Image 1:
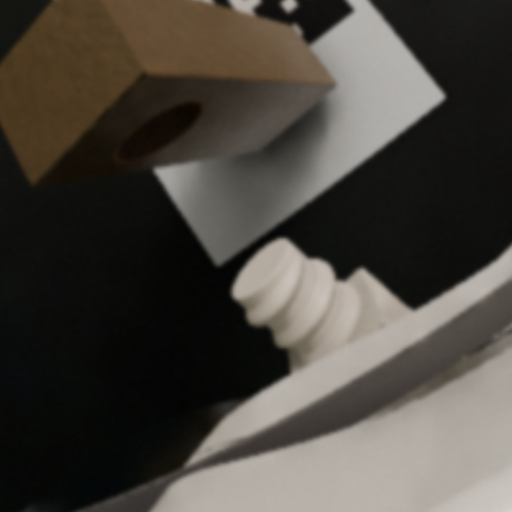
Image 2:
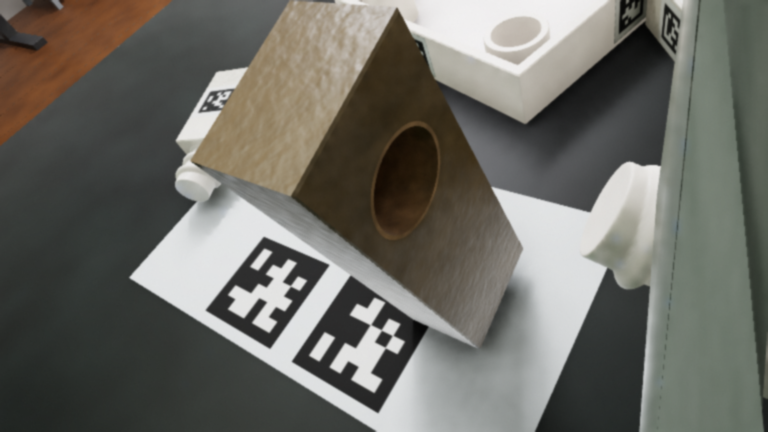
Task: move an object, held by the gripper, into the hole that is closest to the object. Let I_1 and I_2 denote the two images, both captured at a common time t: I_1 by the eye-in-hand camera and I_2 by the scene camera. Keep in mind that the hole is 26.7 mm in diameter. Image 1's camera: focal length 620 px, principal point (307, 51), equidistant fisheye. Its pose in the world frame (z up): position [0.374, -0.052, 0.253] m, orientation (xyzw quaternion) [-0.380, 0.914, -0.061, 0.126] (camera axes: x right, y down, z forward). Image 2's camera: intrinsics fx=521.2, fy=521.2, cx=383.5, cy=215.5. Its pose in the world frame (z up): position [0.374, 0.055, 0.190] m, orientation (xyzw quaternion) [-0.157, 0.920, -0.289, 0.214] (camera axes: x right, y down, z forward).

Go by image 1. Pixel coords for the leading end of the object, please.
(259, 267)
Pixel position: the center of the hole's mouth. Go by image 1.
(159, 132)
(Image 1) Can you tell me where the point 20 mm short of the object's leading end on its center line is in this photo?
(315, 315)
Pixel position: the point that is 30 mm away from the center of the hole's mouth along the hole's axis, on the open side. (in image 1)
(221, 226)
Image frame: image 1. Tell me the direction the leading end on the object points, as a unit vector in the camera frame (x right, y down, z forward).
[-0.69, -0.71, -0.15]
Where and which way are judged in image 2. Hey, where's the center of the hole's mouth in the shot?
(408, 181)
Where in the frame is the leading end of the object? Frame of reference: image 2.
(604, 209)
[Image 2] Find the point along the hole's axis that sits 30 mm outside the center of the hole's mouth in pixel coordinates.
(527, 215)
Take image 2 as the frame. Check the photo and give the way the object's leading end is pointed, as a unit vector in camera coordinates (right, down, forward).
[-0.90, -0.41, 0.14]
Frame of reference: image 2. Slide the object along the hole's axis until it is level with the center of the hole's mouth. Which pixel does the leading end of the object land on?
(410, 160)
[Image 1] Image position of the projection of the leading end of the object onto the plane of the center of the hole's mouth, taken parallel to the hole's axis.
(162, 124)
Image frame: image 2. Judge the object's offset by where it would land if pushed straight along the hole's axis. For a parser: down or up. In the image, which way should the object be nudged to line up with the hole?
down
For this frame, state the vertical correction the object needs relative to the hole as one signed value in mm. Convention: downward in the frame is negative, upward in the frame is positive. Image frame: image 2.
-5.0 mm
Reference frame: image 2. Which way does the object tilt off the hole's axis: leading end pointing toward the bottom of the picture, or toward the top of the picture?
Up
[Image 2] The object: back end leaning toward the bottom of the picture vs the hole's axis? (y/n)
Yes
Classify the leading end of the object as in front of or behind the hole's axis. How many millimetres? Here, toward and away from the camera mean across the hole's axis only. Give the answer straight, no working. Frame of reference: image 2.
In front, 1.7 mm
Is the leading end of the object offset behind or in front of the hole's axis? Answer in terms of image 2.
In front
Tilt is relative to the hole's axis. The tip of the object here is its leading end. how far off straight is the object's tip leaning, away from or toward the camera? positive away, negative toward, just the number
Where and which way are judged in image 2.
-24°
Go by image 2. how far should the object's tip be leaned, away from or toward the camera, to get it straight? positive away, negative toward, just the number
+24°
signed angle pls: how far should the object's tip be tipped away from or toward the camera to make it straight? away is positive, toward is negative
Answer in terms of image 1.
+22°
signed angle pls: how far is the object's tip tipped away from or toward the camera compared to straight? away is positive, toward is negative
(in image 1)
-22°
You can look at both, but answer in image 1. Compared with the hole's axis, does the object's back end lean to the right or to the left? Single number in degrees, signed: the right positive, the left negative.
13
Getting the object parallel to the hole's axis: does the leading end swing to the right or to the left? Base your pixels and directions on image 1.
Right
